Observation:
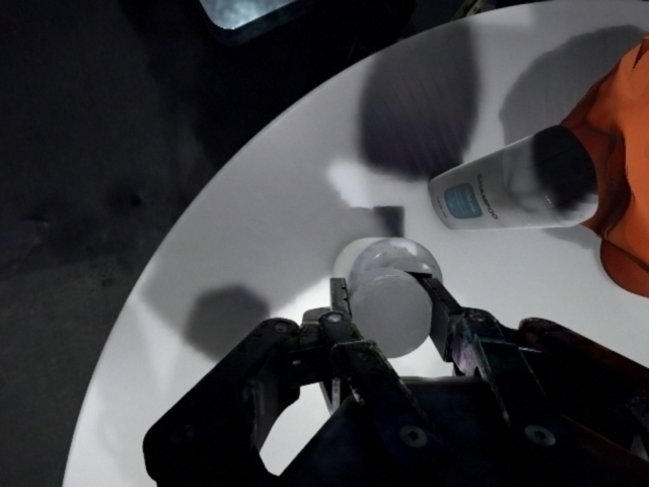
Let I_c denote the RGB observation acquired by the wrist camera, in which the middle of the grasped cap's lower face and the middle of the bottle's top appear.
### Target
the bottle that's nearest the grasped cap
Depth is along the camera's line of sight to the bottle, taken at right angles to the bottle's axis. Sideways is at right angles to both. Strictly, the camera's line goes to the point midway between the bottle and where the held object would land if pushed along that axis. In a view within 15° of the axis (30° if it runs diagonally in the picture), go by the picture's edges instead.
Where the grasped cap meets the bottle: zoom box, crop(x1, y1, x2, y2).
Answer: crop(240, 200, 470, 430)
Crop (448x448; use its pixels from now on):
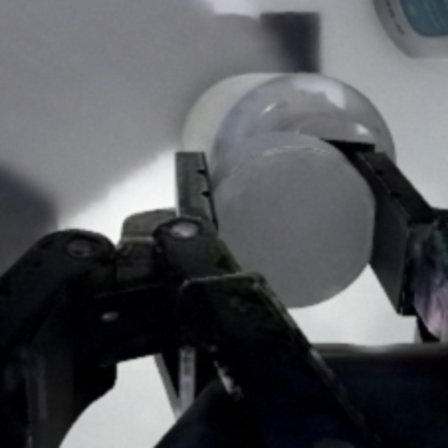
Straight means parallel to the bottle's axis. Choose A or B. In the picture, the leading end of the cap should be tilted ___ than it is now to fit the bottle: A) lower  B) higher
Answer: A
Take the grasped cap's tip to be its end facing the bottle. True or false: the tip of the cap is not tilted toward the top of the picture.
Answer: False
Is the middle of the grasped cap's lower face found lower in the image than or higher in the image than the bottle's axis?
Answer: Lower
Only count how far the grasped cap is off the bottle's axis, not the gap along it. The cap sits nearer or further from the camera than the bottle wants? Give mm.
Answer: Nearer, 12.3 mm.
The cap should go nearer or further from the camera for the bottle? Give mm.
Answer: Further, 12.3 mm.
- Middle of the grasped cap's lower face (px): [278, 201]
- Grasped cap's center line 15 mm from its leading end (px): [290, 227]
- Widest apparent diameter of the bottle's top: 124 px
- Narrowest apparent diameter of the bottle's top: 118 px
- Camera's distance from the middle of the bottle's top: 18.4 cm
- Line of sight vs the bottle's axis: 21.5°
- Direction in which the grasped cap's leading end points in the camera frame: [-0.02, -0.23, 0.97]
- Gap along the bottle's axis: 6.7 mm
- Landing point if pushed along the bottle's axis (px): [271, 197]
